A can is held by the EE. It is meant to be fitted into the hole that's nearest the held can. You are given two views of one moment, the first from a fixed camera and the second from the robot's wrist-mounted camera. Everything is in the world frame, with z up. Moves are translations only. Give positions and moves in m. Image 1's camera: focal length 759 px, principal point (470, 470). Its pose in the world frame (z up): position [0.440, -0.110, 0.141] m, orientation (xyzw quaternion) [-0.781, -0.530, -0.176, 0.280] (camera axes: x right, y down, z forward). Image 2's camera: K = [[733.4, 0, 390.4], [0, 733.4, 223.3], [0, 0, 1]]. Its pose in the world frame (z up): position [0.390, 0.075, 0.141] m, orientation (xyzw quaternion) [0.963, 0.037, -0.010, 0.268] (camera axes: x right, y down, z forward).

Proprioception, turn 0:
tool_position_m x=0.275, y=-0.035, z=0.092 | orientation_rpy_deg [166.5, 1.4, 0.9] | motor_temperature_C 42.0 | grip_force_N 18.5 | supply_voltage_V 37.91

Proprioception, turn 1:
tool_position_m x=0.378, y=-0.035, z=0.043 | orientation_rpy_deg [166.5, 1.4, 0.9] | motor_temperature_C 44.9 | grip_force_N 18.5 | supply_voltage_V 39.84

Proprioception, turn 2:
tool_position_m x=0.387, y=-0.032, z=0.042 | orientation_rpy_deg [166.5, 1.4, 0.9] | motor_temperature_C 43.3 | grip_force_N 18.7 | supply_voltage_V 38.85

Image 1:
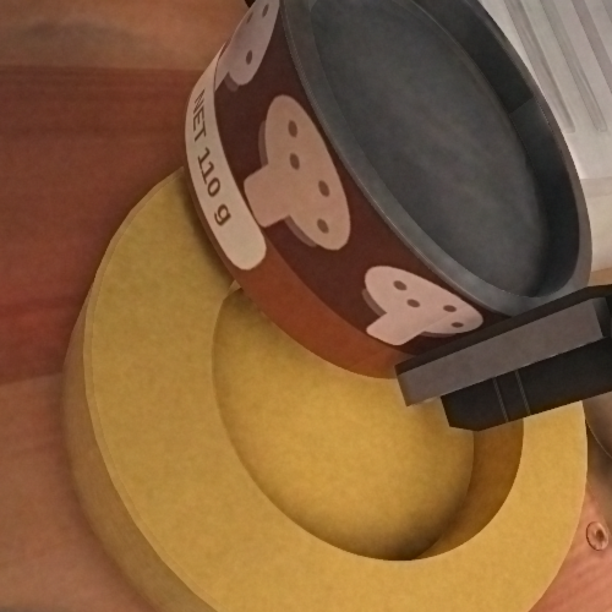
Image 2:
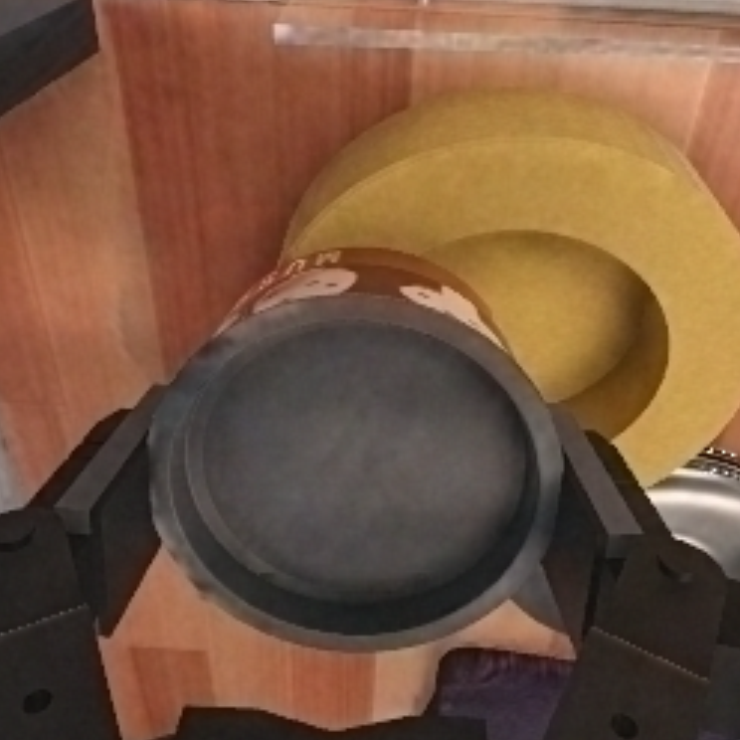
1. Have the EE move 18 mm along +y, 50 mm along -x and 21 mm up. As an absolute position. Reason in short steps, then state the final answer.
Now at x=0.387, y=-0.032, z=0.042
Move by x=-0.050, y=0.018, z=0.021
x: 0.387 - 0.050 = 0.337
y: -0.032 + 0.018 = -0.014
z: 0.042 + 0.021 = 0.063
Final answer: x=0.337, y=-0.014, z=0.063

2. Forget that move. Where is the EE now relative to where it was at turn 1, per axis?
x=0.009, y=0.003, z=-0.001
